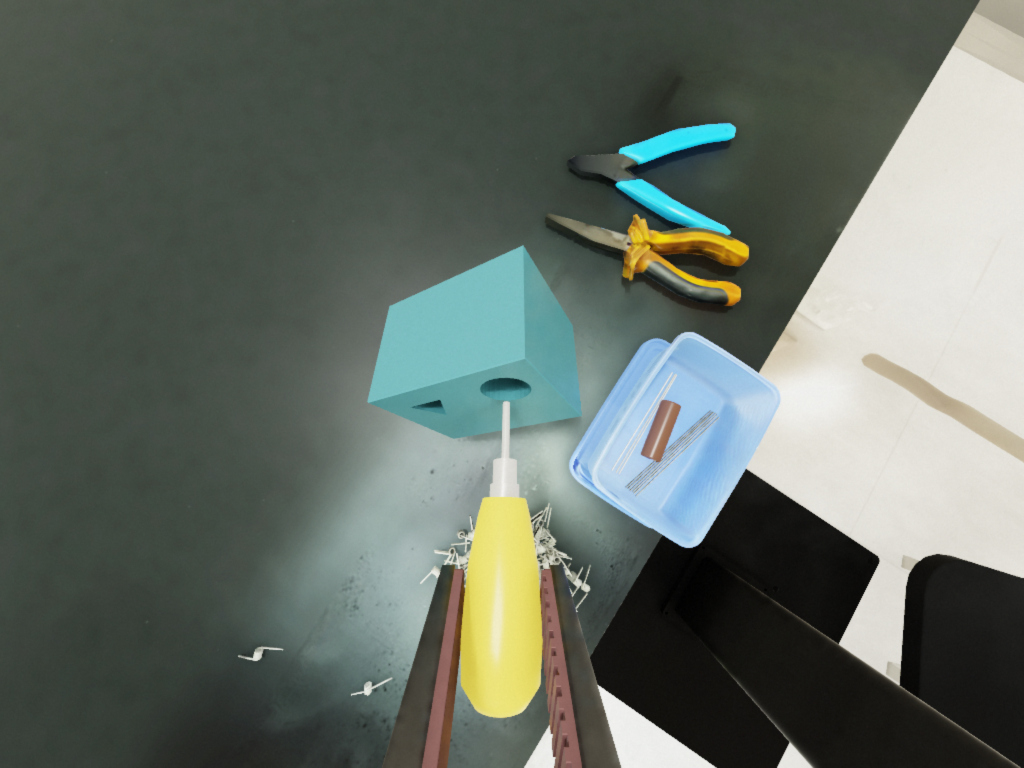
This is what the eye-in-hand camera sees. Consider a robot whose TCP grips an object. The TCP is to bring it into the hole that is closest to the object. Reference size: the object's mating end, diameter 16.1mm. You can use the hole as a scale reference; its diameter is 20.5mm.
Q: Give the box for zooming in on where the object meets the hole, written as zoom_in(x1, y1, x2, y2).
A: zoom_in(370, 370, 580, 580)
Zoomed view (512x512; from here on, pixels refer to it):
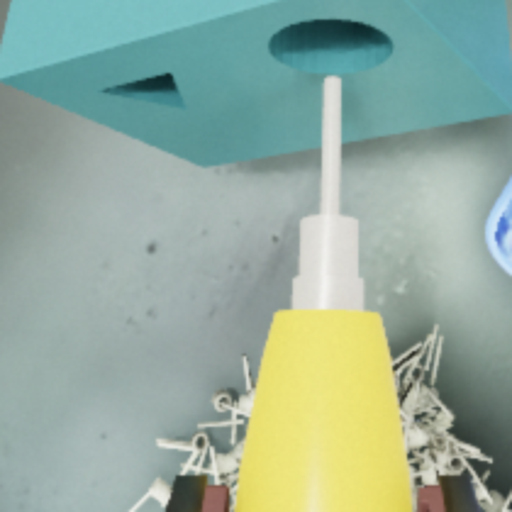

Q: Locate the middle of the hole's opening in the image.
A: [331, 48]

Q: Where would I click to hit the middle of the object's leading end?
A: [332, 79]

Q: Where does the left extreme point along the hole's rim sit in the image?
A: [268, 47]

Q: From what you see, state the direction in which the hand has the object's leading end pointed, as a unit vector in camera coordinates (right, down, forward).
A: [0.01, -0.91, 0.41]

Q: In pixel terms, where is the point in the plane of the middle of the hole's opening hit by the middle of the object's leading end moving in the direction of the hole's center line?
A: [332, 68]

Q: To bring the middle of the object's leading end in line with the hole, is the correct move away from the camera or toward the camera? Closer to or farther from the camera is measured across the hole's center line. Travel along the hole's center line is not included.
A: toward

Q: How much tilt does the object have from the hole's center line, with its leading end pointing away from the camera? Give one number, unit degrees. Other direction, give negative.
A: -3

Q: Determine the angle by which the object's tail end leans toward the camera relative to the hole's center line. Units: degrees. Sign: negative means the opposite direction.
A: -3
